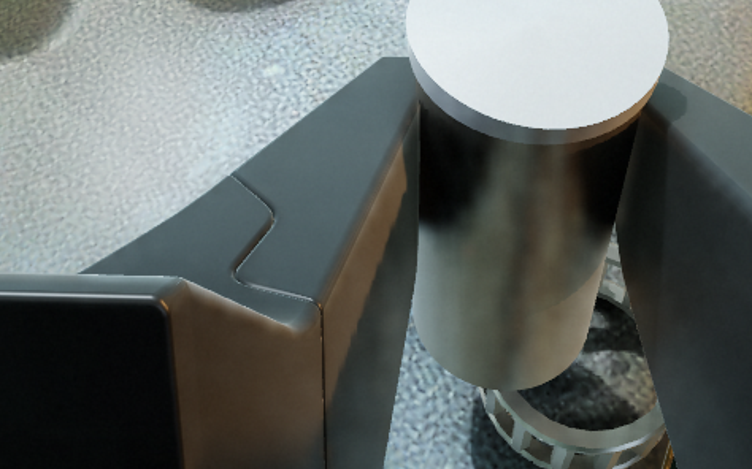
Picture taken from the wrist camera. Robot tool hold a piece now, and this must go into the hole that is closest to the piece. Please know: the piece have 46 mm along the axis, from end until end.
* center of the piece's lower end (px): [500, 308]
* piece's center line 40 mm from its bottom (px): [530, 69]
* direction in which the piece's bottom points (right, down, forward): [0.00, 0.72, 0.69]
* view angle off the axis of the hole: 19°
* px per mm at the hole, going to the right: 9.0
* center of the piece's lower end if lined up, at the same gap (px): [591, 324]
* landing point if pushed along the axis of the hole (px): [498, 322]

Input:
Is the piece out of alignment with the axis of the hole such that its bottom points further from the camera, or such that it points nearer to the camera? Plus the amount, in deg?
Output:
nearer, 11°

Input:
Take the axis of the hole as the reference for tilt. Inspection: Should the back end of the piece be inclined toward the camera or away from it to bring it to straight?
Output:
The back end should be inclined 11° toward the camera.
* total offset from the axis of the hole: 10.1 mm
